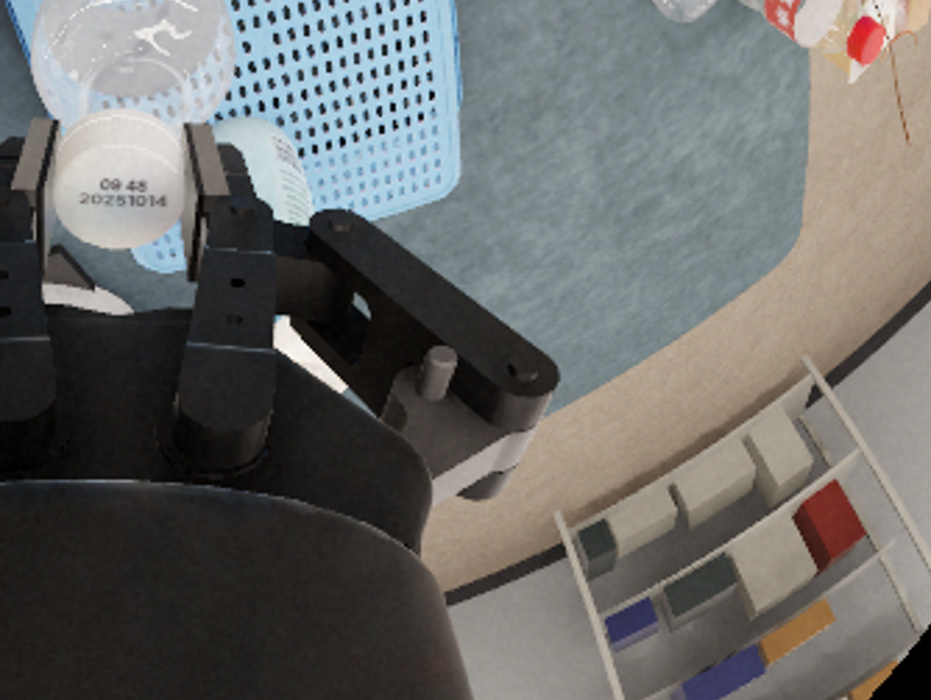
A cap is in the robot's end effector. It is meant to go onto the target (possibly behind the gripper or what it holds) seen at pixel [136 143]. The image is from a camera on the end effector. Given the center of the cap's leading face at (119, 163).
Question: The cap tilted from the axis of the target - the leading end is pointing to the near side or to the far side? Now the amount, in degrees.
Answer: Far side, 3 deg
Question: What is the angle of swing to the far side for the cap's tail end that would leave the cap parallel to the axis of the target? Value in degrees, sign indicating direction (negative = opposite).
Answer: +3
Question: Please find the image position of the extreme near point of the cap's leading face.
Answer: (117, 107)
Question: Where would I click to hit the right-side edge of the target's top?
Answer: (188, 141)
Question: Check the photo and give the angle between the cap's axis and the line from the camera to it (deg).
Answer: 35 deg
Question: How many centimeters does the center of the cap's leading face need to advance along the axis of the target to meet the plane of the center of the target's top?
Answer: 0.87 cm
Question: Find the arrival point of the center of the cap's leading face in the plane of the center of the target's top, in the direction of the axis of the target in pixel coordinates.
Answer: (119, 142)
